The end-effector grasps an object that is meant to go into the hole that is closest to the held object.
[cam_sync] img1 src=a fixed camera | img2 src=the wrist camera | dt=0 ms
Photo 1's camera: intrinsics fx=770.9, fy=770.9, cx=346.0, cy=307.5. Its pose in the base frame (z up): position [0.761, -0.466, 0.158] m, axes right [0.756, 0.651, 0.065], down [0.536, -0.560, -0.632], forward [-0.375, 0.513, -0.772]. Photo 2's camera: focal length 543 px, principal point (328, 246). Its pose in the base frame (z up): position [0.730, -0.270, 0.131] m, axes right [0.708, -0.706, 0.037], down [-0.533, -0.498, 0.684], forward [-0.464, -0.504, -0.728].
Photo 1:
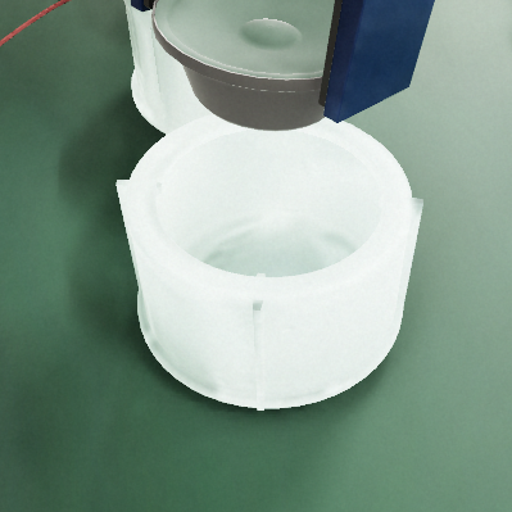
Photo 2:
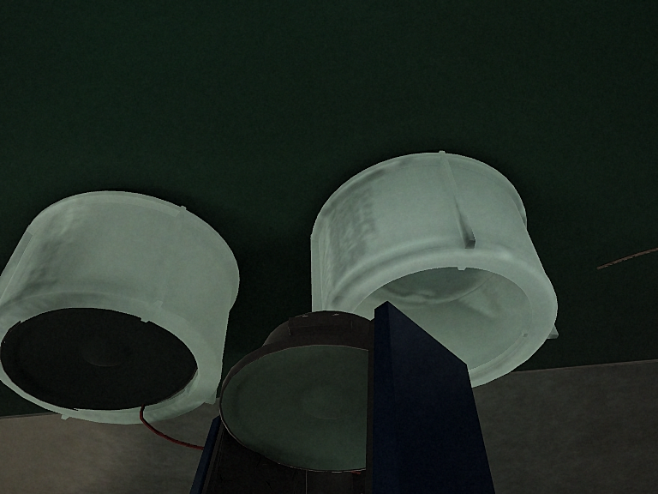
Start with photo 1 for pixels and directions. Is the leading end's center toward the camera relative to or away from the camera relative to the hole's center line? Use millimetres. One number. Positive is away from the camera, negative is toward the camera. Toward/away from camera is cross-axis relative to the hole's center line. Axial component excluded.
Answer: 29

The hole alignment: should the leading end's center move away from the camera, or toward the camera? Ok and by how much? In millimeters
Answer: toward, 29 mm

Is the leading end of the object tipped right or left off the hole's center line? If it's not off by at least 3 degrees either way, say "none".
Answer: left

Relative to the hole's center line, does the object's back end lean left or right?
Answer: right

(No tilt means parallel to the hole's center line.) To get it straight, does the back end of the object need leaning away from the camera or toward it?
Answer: Toward the camera

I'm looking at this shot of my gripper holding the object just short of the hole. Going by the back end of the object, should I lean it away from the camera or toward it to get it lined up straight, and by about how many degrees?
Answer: Toward the camera, 4°

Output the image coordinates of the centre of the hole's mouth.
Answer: (270, 190)

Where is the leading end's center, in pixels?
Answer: (266, 96)

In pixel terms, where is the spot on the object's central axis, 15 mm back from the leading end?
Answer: (270, 37)

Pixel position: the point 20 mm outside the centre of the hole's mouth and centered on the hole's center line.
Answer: (269, 115)

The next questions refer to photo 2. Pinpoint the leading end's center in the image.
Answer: (330, 351)

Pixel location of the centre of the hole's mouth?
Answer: (438, 333)

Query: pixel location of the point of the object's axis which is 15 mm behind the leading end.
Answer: (329, 399)

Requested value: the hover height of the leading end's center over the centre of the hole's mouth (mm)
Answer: 4 mm

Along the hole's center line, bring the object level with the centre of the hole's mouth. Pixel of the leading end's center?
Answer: (330, 338)

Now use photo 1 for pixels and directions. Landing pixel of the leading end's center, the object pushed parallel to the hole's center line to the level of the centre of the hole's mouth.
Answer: (266, 110)
